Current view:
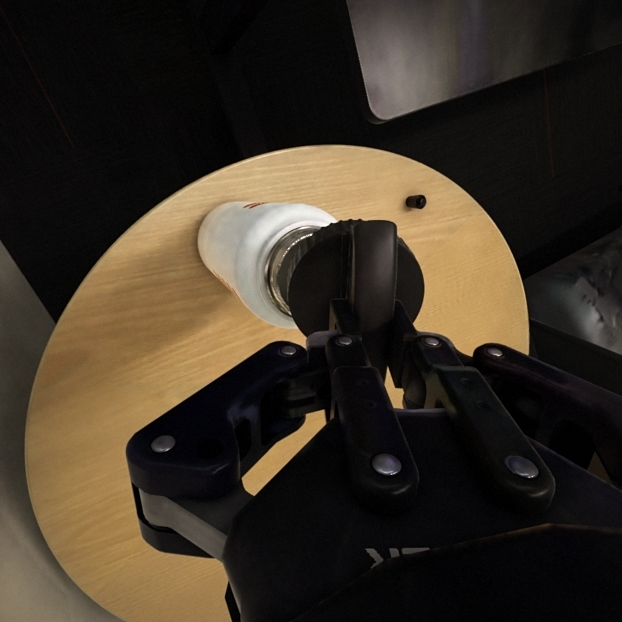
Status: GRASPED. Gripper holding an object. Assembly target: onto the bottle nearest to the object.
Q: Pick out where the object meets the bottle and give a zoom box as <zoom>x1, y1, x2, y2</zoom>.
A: <zoom>220, 120, 520, 420</zoom>
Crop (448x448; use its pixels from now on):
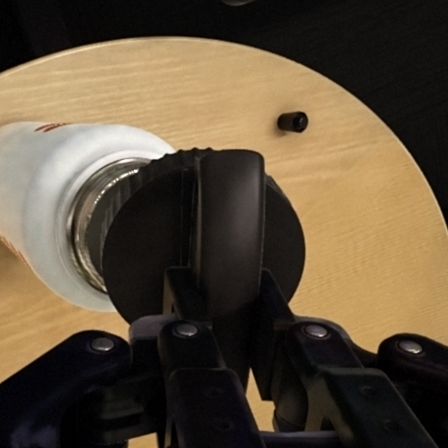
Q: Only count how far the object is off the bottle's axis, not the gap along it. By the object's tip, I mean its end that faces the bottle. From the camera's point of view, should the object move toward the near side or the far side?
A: Toward the far side.
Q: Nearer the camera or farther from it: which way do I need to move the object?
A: Farther from it.
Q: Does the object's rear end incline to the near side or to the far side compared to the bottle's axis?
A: near side
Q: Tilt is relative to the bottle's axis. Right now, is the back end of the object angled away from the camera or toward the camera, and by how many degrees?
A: Toward the camera, 15 degrees
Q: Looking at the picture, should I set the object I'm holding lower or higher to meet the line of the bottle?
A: lower
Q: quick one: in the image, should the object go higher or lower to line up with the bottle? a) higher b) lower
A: b
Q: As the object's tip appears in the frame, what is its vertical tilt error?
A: Tip tilted up
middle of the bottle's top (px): x=147, y=235
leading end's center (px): x=196, y=241
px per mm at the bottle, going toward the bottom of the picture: 2.4
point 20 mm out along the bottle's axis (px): x=168, y=244
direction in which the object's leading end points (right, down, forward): [-0.03, -0.45, 0.89]
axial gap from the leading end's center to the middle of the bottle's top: 42.6 mm
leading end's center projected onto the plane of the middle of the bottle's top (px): x=148, y=222
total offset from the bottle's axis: 5.6 mm
